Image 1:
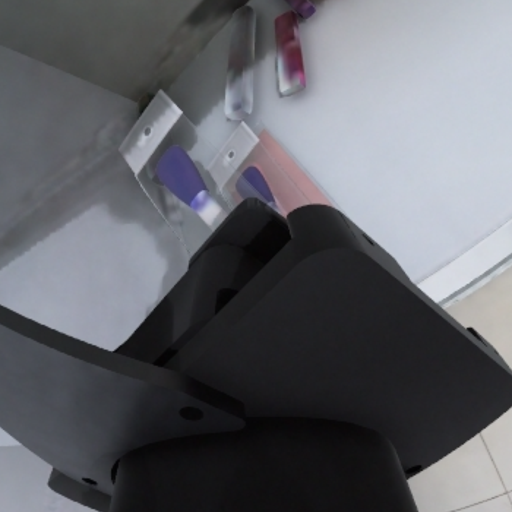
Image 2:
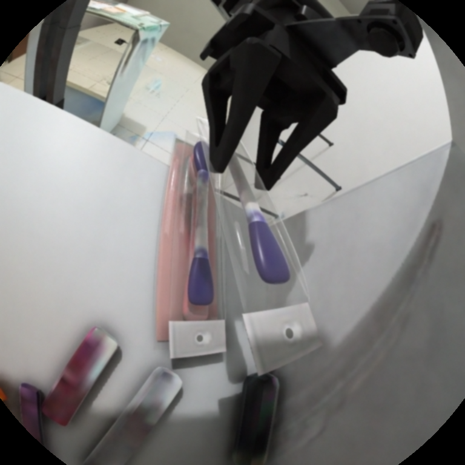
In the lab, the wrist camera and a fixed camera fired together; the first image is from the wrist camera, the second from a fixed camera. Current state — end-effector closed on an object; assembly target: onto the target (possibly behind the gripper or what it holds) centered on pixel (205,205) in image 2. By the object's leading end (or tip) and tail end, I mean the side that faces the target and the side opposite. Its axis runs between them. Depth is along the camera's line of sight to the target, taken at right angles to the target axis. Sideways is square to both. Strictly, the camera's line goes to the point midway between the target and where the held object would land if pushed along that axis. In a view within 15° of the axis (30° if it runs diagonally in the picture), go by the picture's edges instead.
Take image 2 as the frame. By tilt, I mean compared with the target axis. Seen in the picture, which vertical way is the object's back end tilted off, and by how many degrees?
Up, 14°

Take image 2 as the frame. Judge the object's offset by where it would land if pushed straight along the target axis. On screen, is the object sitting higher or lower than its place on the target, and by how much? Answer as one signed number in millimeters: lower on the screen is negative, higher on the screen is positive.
-8.6 mm

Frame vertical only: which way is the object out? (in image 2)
Toward the bottom

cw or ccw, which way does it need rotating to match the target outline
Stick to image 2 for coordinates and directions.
cw

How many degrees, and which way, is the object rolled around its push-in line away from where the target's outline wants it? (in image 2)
2° counterclockwise.

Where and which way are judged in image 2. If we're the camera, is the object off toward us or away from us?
toward us

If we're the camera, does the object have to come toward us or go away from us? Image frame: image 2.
away from us

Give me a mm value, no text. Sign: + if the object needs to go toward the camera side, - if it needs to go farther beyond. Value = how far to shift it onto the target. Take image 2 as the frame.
-6.2
